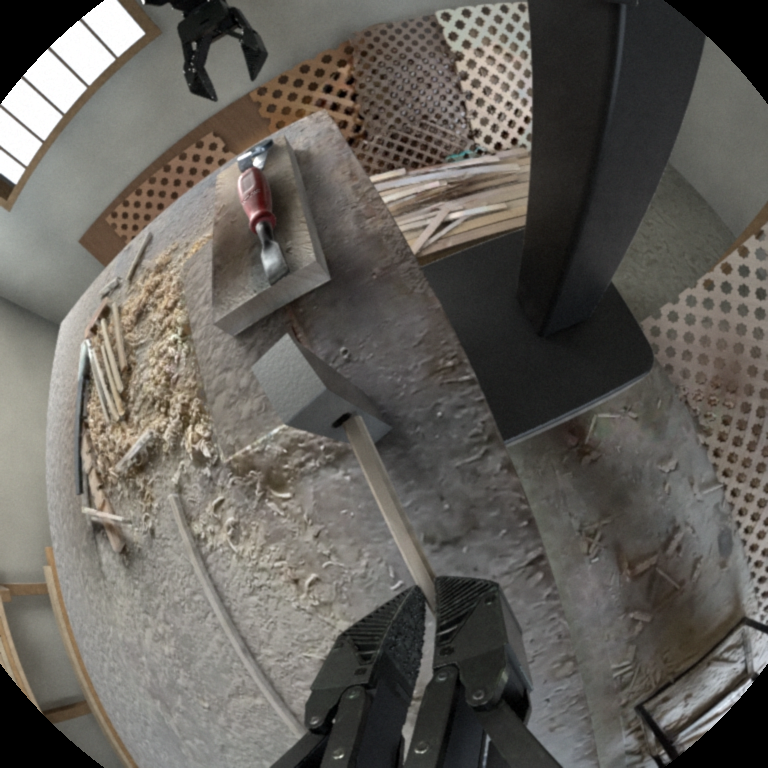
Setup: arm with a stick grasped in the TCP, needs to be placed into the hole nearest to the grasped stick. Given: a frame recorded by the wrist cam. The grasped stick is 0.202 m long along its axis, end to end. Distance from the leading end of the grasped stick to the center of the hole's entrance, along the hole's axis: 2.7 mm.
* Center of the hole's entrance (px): [341, 420]
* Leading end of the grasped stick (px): [351, 420]
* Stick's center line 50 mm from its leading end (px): [391, 507]
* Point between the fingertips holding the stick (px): [432, 590]
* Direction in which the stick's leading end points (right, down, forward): [-0.42, -0.85, 0.31]
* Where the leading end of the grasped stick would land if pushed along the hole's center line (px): [348, 416]
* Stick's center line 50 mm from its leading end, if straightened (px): [410, 495]
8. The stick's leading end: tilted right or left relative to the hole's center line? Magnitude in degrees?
Right, 12.6 deg
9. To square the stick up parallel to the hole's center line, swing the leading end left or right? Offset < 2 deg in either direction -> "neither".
Left
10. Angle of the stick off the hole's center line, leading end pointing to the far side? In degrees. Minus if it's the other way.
-6.1
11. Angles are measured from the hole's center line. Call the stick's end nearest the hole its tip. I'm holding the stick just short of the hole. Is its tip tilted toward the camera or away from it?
Toward the camera.
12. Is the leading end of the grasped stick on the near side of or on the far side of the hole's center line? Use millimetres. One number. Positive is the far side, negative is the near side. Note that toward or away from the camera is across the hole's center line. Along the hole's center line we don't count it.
+2.0
